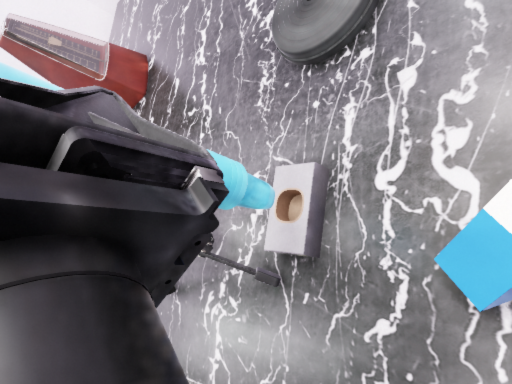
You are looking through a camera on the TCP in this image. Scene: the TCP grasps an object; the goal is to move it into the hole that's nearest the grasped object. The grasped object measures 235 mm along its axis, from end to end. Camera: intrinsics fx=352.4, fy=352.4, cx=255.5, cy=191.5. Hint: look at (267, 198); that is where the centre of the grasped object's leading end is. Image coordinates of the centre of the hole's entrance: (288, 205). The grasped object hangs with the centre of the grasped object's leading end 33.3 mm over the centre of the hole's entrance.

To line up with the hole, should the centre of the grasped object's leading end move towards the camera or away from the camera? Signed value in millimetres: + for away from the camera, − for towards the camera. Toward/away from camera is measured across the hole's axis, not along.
8.6
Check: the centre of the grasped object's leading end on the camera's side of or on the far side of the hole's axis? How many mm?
8.6 mm to the camera's side
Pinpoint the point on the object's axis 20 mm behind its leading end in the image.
(248, 191)
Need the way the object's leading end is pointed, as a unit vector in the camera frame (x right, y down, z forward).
[0.69, 0.24, 0.69]
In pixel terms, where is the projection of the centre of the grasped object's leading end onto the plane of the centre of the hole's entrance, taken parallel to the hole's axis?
(296, 208)
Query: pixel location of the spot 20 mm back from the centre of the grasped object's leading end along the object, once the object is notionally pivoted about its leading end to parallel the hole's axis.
(248, 191)
